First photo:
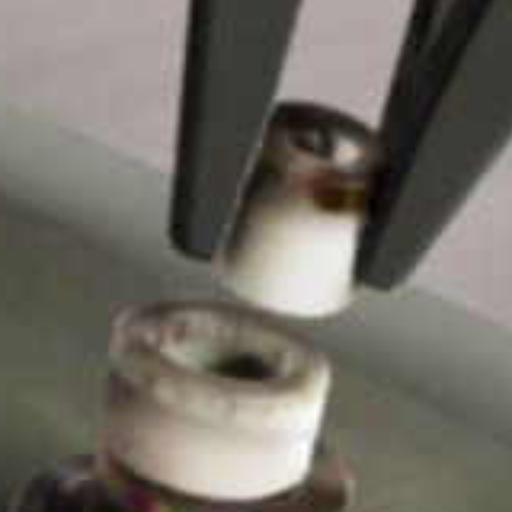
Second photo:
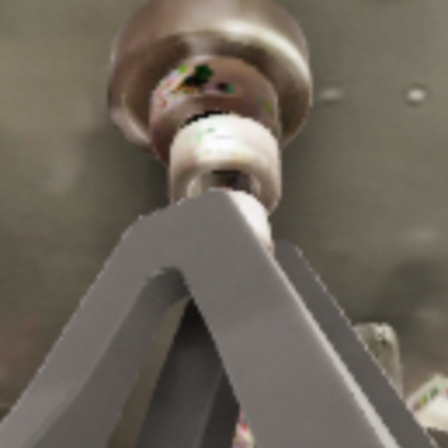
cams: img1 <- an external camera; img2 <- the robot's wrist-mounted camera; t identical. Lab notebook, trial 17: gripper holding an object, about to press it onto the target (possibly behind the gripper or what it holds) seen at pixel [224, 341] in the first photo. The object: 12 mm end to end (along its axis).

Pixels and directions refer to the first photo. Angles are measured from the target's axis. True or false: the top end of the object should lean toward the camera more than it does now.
False

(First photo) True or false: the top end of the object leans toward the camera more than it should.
True

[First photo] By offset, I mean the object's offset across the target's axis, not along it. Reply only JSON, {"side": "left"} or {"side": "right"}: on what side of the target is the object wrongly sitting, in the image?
{"side": "right"}

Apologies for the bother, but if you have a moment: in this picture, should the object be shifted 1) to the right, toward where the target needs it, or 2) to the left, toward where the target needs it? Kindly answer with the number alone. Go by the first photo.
2

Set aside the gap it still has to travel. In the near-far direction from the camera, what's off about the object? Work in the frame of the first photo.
It's too near the camera.

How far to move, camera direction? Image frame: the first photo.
1.3 mm away from the camera.

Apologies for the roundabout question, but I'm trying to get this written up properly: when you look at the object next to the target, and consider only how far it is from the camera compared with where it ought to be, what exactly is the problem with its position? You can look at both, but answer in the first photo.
It's too close to the camera

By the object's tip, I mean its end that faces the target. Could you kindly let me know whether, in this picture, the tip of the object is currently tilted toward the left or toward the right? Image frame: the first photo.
The tip is tilted toward the left.

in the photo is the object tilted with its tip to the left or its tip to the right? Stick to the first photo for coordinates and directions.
left

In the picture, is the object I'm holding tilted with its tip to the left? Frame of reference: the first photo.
Yes
